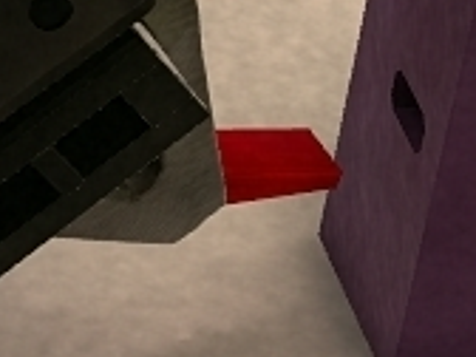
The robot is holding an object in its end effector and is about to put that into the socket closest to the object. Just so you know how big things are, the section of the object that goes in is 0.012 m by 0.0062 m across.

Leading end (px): x=326, y=158
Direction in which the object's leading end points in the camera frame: [0.82, -0.03, 0.58]
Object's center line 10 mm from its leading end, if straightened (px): x=264, y=164

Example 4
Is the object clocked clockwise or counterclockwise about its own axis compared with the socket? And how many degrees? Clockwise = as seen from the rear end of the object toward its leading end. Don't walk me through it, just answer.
Counterclockwise, 2 degrees
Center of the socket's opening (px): x=407, y=111
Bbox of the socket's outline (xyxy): [391, 70, 425, 153]
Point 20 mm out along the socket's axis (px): x=285, y=123

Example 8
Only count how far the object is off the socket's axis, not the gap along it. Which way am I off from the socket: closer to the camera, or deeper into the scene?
Deeper into the scene.
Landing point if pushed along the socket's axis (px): x=401, y=150

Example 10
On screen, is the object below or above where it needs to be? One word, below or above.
below

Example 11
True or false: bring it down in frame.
False
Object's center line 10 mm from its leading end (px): x=272, y=162

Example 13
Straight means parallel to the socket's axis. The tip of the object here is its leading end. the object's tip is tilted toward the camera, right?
no

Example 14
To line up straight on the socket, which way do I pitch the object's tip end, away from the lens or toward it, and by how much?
Toward the lens, 16°
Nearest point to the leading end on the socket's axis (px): x=332, y=119
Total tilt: 16 degrees
